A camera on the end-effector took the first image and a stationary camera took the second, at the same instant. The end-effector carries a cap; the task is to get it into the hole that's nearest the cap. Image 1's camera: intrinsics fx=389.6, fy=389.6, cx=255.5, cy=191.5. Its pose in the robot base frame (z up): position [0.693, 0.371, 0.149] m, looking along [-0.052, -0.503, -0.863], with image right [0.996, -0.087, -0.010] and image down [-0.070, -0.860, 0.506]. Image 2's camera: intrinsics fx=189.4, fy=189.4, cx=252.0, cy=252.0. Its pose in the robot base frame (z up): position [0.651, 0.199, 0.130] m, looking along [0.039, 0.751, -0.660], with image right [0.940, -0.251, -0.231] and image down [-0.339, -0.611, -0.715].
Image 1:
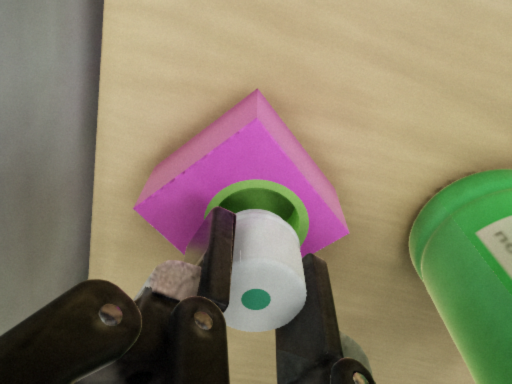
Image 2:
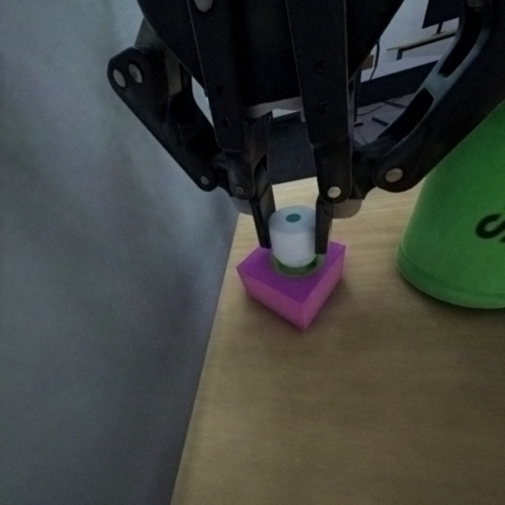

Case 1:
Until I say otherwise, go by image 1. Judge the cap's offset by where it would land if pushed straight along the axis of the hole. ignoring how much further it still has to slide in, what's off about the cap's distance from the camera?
it's too far
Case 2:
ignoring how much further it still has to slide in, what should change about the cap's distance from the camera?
make it closer
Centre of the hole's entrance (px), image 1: (256, 225)
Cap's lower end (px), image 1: (254, 238)
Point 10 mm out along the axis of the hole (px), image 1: (255, 242)
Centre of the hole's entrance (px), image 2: (296, 256)
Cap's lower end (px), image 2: (295, 253)
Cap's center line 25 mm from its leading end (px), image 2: (293, 223)
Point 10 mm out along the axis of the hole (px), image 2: (294, 245)
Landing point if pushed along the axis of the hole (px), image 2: (296, 258)
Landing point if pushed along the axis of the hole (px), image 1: (254, 230)
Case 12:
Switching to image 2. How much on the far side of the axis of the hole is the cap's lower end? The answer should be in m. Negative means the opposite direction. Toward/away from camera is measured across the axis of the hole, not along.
-0.0023
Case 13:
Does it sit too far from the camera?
No.
